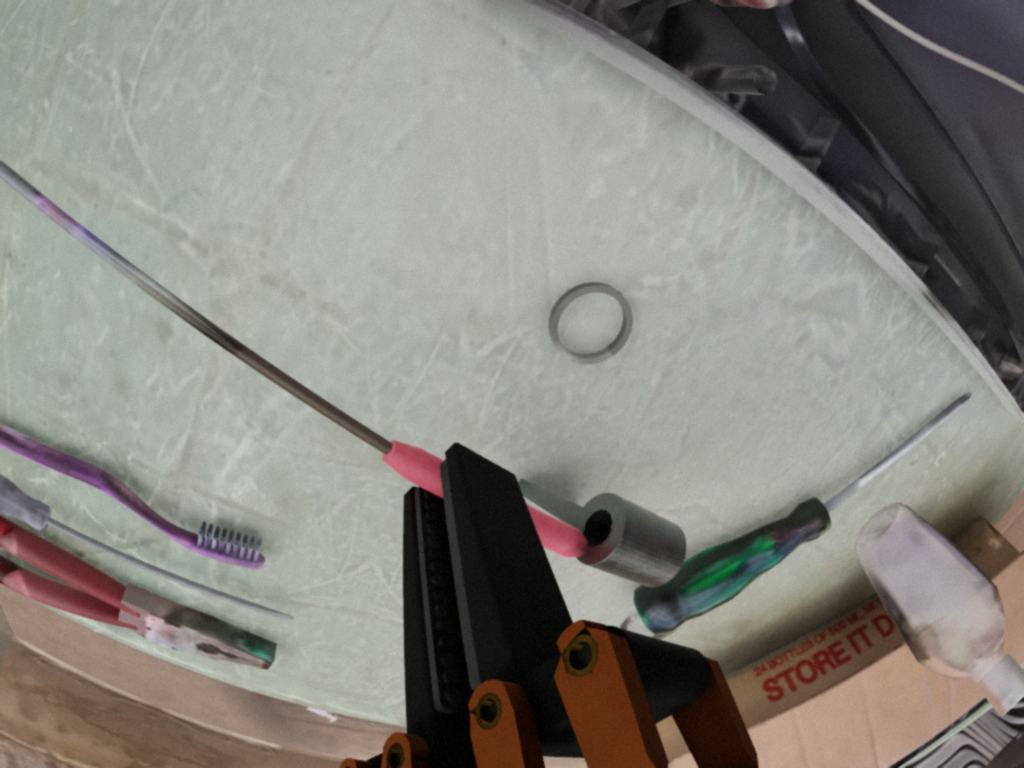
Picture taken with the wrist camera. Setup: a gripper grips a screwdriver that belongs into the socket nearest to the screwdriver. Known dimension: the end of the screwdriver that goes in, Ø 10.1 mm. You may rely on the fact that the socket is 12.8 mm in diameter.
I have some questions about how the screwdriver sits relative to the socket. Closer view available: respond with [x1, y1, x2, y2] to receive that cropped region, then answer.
[510, 470, 660, 620]
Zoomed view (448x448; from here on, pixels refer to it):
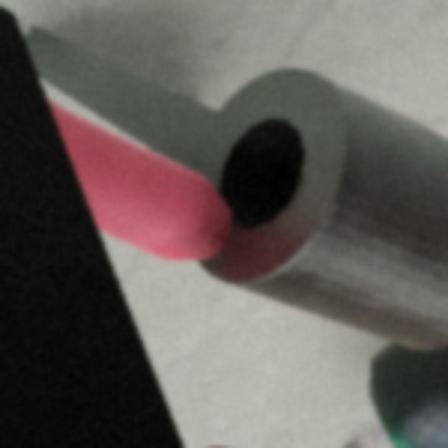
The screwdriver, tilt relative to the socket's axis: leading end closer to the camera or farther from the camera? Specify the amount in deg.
farther, 5°
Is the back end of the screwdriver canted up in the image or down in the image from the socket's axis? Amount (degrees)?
up, 4°
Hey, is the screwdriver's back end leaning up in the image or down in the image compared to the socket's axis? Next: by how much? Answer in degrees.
up, 4°
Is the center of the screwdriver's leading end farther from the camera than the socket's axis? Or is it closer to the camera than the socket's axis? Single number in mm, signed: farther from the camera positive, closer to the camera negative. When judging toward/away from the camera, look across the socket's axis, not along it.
3.3
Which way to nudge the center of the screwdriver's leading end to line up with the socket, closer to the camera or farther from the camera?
closer
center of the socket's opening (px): [260, 173]
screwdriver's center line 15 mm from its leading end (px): [113, 182]
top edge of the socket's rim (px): [284, 118]
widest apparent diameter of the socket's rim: 119 px
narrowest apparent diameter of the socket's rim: 75 px
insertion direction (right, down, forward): [0.78, 0.46, 0.42]
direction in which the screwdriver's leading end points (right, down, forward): [0.71, 0.51, 0.48]
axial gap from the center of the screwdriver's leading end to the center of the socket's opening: 1.0 mm
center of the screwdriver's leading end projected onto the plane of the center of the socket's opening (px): [213, 232]
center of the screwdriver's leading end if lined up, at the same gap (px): [254, 170]
